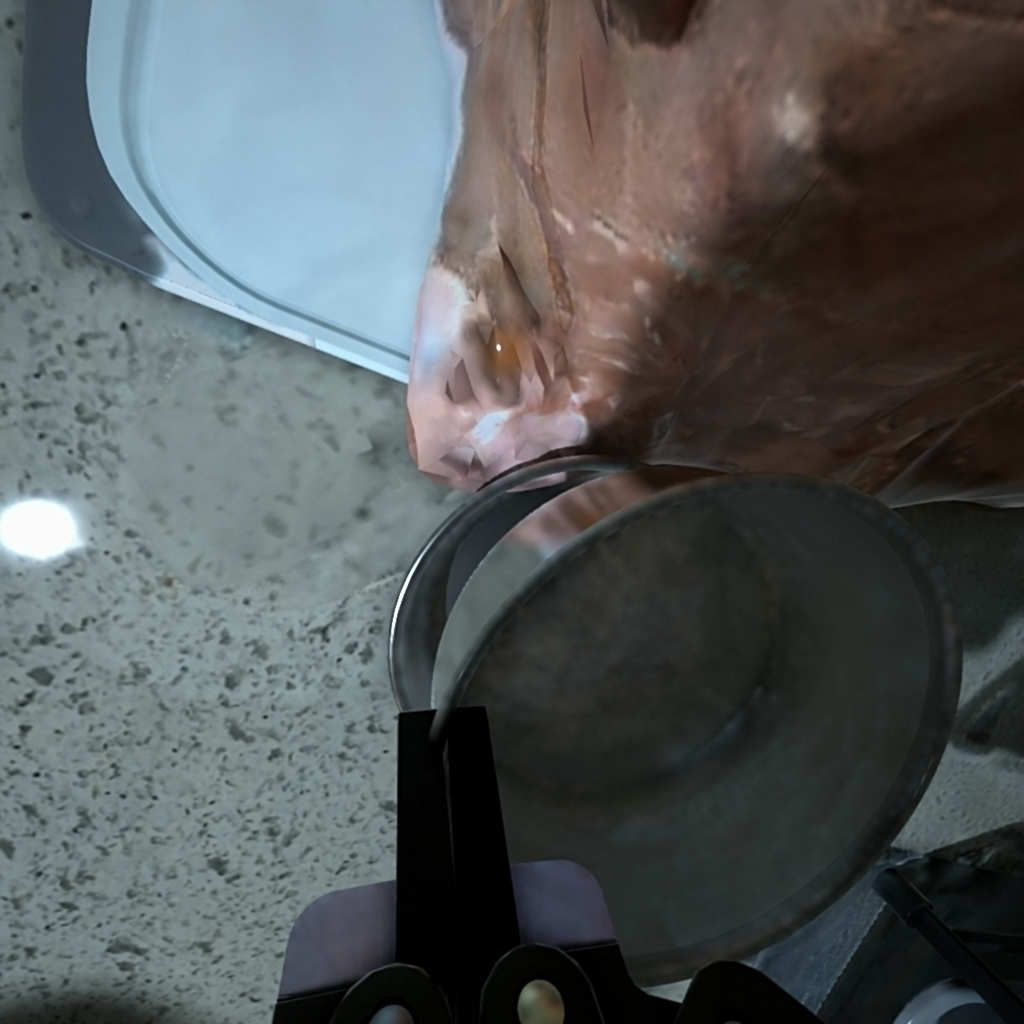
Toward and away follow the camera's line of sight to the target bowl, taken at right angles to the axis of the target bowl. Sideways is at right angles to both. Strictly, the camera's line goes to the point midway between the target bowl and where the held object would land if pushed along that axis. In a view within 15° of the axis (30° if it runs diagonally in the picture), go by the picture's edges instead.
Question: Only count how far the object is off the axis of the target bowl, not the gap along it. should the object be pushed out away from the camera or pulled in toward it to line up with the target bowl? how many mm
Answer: pushed out away from the camera, 20 mm

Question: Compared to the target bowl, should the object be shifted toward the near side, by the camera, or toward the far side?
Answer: Toward the far side, 20 mm.

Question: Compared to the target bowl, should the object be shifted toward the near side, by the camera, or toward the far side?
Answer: Toward the far side, 20 mm.
